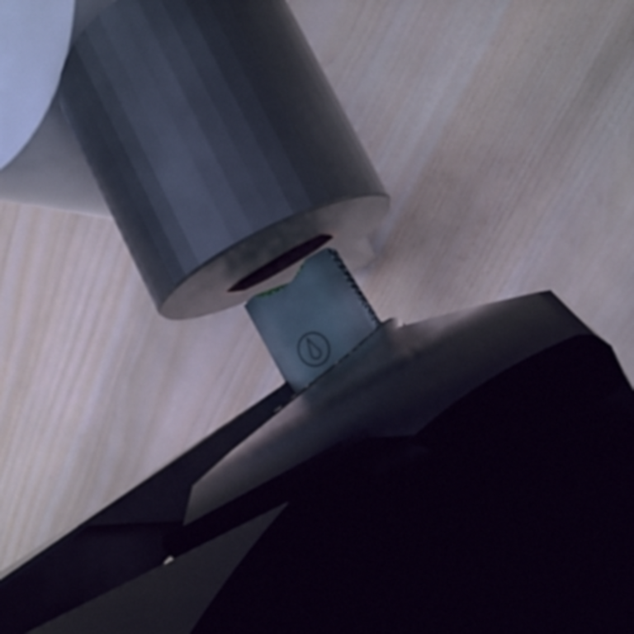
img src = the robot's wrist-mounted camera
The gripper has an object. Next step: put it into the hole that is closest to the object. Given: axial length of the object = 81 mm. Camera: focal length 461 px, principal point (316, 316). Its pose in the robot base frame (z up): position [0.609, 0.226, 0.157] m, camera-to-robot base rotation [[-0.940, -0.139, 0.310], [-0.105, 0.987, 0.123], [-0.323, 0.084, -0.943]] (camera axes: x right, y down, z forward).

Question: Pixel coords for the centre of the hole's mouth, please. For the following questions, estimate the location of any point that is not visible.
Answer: (279, 264)
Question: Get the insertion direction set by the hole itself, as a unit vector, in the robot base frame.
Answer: [0.57, -0.82, 0.00]
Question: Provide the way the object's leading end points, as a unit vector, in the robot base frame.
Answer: [0.63, -0.77, -0.04]
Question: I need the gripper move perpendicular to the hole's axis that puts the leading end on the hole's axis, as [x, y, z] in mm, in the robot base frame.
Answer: [0.2, 0.2, 1.2]
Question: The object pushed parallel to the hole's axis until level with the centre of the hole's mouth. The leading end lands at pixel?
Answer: (283, 264)
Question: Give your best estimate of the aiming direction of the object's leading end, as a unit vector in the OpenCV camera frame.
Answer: [-0.50, -0.86, 0.14]
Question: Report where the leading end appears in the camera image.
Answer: (290, 278)
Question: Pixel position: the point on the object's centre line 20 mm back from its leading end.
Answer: (334, 355)
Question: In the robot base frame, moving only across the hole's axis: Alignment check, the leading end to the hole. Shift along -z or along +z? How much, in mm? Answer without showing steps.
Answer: +z, 1 mm
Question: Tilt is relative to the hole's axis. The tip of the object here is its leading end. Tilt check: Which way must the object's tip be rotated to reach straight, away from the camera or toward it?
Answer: The tip must be rotated 3.8° toward the camera.
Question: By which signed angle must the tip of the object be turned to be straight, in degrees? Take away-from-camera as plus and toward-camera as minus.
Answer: -3.8°
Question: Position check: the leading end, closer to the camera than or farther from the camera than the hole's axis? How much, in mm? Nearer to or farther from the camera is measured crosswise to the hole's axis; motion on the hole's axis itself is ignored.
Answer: Farther, 1 mm
